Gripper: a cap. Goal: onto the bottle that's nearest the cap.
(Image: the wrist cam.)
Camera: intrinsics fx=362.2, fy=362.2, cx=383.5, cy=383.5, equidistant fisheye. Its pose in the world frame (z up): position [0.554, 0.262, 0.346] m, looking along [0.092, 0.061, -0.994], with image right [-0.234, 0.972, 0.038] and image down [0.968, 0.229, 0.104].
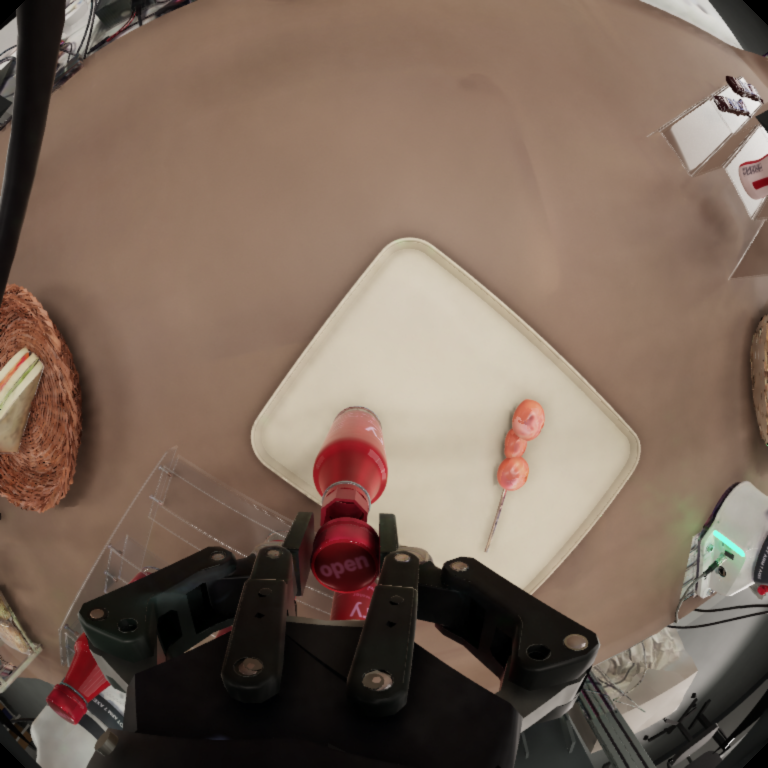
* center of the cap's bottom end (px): [347, 546]
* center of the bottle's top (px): [343, 519]
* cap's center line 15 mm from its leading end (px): [345, 564]
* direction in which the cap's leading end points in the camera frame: [-0.04, -0.09, 1.00]
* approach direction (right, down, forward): [-0.04, -0.10, 0.99]
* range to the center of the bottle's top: 17.9 cm
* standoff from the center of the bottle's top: 19.7 mm
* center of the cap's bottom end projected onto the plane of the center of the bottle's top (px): [349, 525]
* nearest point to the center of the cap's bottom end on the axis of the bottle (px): [340, 539]
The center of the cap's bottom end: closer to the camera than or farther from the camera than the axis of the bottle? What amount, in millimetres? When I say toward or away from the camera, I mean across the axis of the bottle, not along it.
farther, 2.9 mm
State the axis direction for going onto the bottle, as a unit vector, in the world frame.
[0.00, 0.00, -1.00]
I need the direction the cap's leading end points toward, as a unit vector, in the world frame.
[0.02, 0.00, -1.00]
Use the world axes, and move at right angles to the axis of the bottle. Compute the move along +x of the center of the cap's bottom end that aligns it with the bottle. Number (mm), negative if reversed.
-2.6
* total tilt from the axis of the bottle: 1°
